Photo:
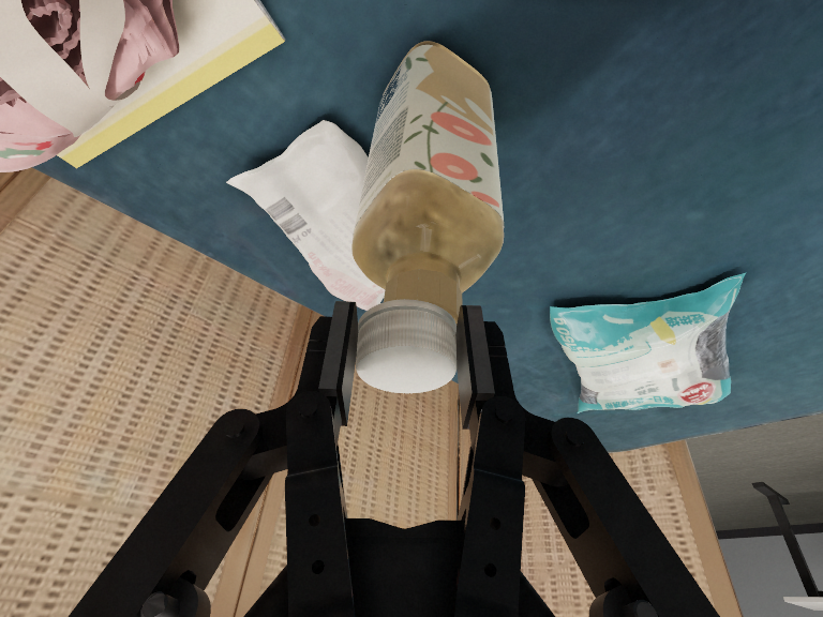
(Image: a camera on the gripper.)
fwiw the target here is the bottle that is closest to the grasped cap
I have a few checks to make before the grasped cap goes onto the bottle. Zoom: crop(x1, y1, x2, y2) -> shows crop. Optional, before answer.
crop(330, 230, 540, 440)
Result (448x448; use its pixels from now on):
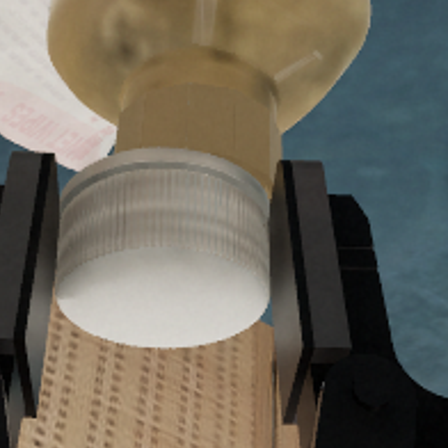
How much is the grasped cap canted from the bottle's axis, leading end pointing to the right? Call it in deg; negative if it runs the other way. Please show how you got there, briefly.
Leading end at (164, 211)
10 mm back along its center line: (163, 259)
If it were straight, that would be at (160, 259)
The difference has a component of 3.1 px to the right
At about 5.76 px/mm, that's 3.1 / 5.76 = 0.5 mm
Its tail end leans asin(0.5 / 10) = 3° that way, so its leading end points to the left
Final answer: -3
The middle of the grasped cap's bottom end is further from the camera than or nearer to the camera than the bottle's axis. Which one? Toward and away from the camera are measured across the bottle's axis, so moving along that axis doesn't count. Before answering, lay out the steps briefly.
Leading end at (164, 211), bottle at (193, 203)
Gap along the axis ≈ 3.7 mm
Pushed straight on, it lands at (165, 194)
Its miss has a component of 6.8 px nearer to the camera
Scale that way ≈ 3.1 px/mm
Offset = 6.8 / 3.1 = 2.2 mm
Final answer: nearer
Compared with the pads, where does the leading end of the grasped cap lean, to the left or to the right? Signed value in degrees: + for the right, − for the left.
0
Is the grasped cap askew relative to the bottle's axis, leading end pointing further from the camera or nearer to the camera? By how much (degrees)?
0°
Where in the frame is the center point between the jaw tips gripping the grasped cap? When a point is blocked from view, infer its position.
(164, 217)
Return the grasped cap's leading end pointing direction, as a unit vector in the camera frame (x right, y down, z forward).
[0.01, -0.80, 0.60]
